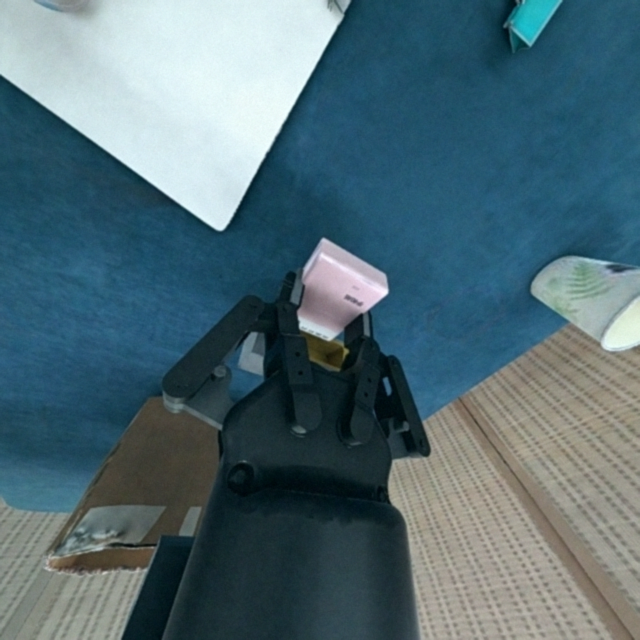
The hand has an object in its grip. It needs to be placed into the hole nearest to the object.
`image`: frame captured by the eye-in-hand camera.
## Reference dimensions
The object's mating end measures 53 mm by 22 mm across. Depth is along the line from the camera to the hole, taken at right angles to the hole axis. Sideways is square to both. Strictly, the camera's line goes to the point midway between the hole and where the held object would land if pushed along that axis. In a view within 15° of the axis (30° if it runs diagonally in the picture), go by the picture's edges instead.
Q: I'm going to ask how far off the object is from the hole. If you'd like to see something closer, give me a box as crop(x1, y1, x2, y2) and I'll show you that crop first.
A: crop(230, 230, 440, 440)
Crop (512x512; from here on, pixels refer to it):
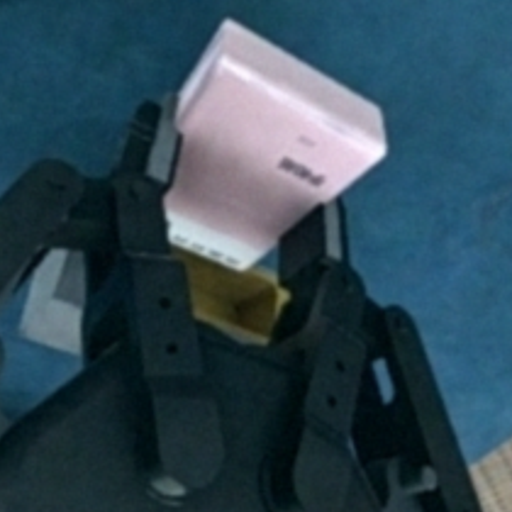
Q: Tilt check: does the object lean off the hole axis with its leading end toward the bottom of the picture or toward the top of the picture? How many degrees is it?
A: 6° down
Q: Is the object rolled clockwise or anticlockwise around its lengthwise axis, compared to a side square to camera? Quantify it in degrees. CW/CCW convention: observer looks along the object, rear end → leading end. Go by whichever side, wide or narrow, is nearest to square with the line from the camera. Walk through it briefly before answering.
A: Across its leading end, its midline runs from (121, 199) to (244, 252)
Square to the camera, that would run from (132, 181) to (237, 272)
So it's rolled about 23° anticlockwise
Answer: 23° anticlockwise
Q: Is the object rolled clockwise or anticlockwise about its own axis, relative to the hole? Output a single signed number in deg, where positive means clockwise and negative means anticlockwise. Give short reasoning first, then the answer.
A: Across its leading end, its midline runs from (121, 199) to (244, 252)
Matched to the hole, that would run from (120, 201) to (244, 250)
So it's rolled about 2° clockwise
Answer: 2
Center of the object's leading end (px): (185, 227)
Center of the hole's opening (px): (217, 287)
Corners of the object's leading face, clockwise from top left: (127, 179), (245, 231), (242, 274), (114, 222)
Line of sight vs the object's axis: 43°
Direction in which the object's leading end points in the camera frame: [-0.49, 0.52, 0.70]
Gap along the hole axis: 3.5 mm
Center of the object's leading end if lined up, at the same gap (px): (222, 283)
